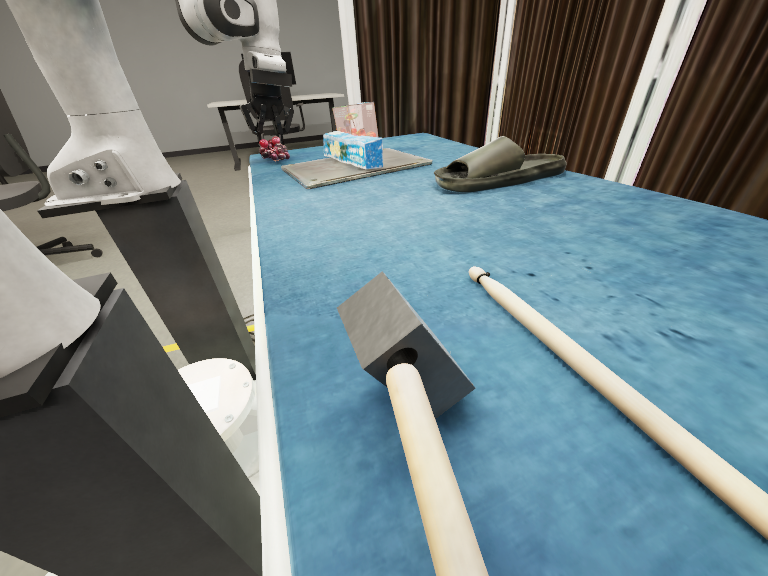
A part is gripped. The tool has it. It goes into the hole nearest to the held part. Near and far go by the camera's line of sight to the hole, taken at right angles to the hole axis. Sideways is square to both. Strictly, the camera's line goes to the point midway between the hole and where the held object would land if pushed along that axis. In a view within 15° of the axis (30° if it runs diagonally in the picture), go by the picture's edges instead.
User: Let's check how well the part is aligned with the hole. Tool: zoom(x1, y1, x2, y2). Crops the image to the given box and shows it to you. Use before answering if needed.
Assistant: zoom(330, 290, 530, 490)
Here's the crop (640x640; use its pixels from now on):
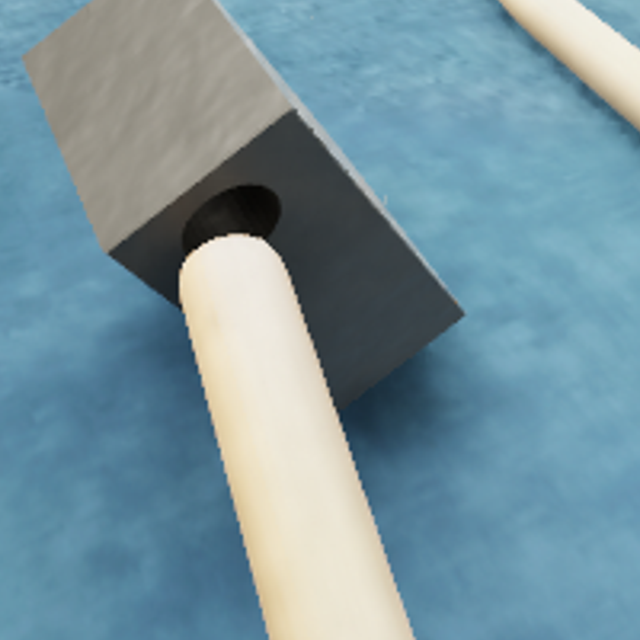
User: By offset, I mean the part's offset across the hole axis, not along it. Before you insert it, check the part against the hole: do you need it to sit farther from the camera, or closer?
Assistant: Farther
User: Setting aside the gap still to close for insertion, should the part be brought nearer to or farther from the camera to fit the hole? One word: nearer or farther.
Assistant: farther
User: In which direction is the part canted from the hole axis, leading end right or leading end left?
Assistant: Right
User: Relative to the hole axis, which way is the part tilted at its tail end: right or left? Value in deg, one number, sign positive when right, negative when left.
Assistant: -12
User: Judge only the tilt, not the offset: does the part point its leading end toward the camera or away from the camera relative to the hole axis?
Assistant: Toward
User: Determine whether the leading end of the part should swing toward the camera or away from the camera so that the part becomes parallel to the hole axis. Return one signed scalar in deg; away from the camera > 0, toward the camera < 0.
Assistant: 10
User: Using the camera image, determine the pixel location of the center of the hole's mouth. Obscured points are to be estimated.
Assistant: (231, 225)
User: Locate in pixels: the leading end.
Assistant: (223, 250)
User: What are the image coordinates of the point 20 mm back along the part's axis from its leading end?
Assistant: (263, 393)
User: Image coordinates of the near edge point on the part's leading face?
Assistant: (210, 232)
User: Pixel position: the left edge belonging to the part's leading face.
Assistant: (181, 265)
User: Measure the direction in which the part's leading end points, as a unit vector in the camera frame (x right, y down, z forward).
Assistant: [-0.22, -0.72, 0.66]
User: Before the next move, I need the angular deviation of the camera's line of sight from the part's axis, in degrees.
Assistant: 64
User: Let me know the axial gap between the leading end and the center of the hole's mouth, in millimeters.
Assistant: 5.9
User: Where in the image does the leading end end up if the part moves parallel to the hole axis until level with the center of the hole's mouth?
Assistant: (206, 220)
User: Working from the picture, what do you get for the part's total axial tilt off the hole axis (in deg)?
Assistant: 16
